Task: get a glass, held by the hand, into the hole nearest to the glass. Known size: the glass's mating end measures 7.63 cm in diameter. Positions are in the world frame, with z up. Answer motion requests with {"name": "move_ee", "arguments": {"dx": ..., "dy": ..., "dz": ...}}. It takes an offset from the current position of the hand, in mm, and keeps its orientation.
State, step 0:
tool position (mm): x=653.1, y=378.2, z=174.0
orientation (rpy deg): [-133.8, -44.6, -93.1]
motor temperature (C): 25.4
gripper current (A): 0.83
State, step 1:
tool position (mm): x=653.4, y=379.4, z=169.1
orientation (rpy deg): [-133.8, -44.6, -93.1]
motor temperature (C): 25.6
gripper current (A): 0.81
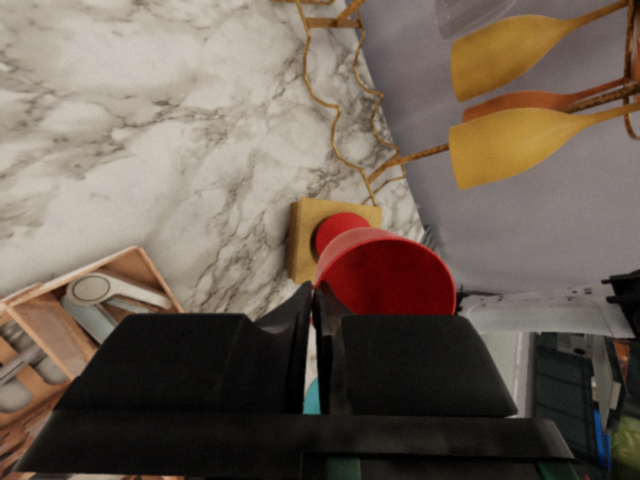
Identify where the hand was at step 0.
x=653.1, y=378.2, z=174.0

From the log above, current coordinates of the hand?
x=653.4, y=379.4, z=169.1

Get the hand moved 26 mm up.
{"name": "move_ee", "arguments": {"dx": 0.0, "dy": 0.0, "dz": 26.0}}
